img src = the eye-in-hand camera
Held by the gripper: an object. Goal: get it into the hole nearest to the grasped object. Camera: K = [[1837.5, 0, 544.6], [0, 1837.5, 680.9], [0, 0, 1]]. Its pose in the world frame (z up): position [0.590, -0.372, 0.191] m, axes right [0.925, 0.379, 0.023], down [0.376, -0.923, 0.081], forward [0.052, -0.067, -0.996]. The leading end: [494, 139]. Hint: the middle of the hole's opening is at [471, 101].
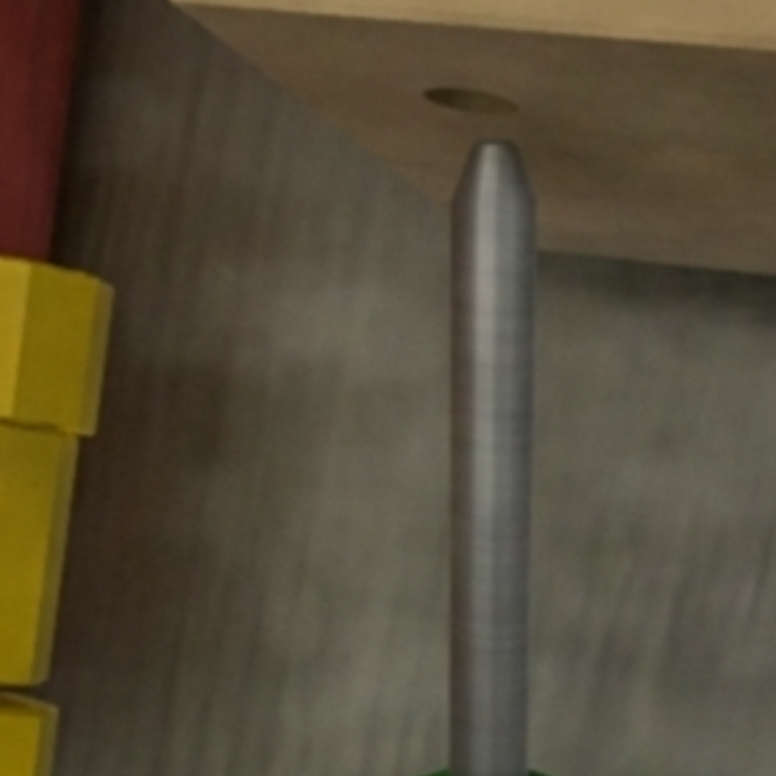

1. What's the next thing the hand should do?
Tilt the object's tail end 8° left and 13° toward the camera, pivoting on its leading end. Move the object 2 mm left and 1 mm away from the camera. Then push it straight in.
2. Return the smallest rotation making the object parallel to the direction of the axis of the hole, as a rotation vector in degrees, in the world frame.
[-13, -3, -7]
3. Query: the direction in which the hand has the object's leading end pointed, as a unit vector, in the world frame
[-0.36, 0.90, 0.23]
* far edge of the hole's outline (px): [470, 112]
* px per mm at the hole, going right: 14.7
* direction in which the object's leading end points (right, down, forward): [0.02, -0.95, -0.31]
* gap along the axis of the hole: 2 mm
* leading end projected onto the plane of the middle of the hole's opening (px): [499, 103]
